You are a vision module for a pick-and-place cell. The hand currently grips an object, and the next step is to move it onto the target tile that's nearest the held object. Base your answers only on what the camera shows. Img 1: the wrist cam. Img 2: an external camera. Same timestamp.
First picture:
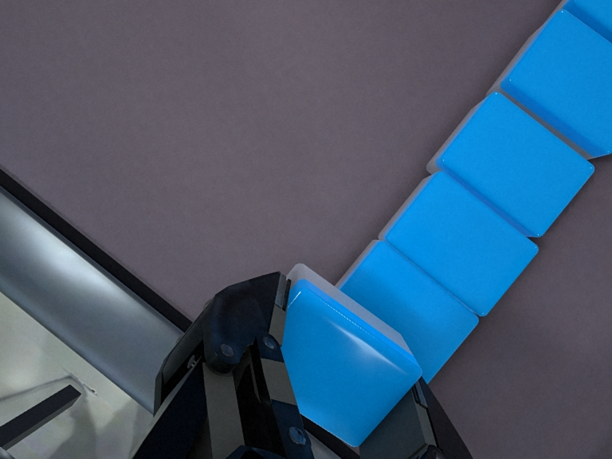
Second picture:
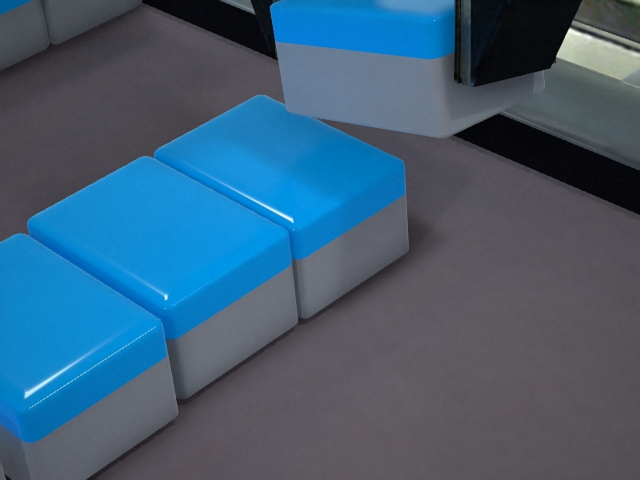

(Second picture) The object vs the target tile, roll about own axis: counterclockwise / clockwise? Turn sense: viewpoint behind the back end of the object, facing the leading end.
Counterclockwise
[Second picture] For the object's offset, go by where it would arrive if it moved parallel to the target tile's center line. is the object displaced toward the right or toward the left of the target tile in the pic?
toward the right
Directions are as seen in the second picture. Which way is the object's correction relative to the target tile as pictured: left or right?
Left
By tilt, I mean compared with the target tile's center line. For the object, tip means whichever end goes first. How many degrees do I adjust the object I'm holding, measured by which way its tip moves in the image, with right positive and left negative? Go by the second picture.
-4°
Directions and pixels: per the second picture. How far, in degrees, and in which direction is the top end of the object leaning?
4° to the left
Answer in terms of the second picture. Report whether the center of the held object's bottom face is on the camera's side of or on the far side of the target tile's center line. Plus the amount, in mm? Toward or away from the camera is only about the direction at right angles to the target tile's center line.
1.4 mm to the far side
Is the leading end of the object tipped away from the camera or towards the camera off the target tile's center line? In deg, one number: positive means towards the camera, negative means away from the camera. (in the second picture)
+14
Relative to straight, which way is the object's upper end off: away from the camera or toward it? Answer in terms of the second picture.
Its upper end is off away from the camera.
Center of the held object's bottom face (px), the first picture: (322, 334)
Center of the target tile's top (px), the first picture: (403, 314)
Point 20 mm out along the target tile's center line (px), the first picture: (413, 324)
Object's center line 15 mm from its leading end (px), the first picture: (327, 354)
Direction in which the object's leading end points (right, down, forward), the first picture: [-0.07, -0.23, 0.97]
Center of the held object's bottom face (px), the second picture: (413, 103)
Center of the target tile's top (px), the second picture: (276, 154)
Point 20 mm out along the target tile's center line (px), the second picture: (268, 80)
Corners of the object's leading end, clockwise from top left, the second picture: (282, 114), (387, 70), (550, 91), (444, 141)
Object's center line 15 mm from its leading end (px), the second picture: (405, 40)
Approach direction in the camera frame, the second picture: [0.08, 0.81, 0.58]
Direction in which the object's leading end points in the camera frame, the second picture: [0.14, 0.92, 0.37]
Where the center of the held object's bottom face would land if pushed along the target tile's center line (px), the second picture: (415, 139)
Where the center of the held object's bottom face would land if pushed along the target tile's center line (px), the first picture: (322, 329)
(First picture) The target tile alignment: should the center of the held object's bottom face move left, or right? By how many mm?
32.4 mm right
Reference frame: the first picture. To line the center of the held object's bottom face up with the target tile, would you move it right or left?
Right
